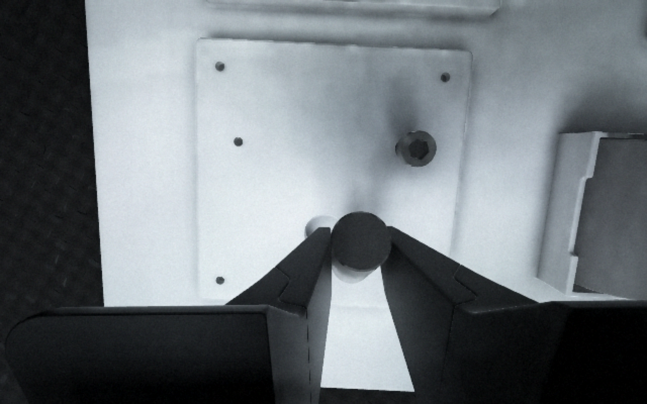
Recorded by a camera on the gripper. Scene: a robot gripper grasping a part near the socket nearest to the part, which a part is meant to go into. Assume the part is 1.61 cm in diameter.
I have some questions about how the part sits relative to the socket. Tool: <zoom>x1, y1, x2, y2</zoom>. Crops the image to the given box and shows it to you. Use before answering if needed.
<zoom>240, 144, 500, 404</zoom>
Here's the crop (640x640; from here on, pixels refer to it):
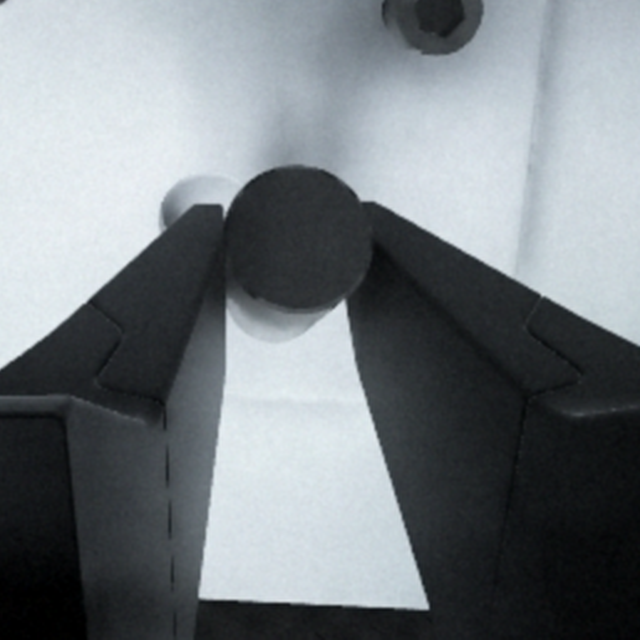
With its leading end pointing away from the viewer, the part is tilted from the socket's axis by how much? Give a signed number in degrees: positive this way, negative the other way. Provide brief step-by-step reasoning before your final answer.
Leading end at (273, 292)
30 mm back along its center line: (285, 264)
If it were straight, that would be at (291, 373)
The difference has a component of 99.5 px toward the viewer
At about 7.43 px/mm, that's 99.5 / 7.43 = 13.4 mm
Its tail end leans asin(13.4 / 30) = 27° that way, so its leading end points away from the viewer
=> 27
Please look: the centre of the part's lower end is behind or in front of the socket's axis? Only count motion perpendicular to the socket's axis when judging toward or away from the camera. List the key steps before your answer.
Leading end at (273, 292), socket at (208, 220)
Gap along the axis ≈ 10.9 mm
Pushed straight in, it lands at (268, 271)
Its miss has a component of 57.9 px away from the viewer
Scale that way ≈ 5.48 px/mm
Offset = 57.9 / 5.48 = 10.6 mm
=> behind
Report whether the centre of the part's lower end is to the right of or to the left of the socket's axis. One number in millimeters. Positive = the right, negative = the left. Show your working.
Leading end at (273, 292), socket at (208, 220)
Gap along the axis ≈ 10.9 mm
Pushed straight in, it lands at (268, 271)
Its miss has a component of 54.5 px to the right
Scale that way ≈ 5.66 px/mm
Offset = 54.5 / 5.66 = 9.6 mm
=> 9.6
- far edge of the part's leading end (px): (280, 342)
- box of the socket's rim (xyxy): [160, 172, 257, 266]
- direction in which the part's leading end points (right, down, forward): [0.03, 0.30, 0.95]
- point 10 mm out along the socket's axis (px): (207, 235)
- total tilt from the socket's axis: 27°
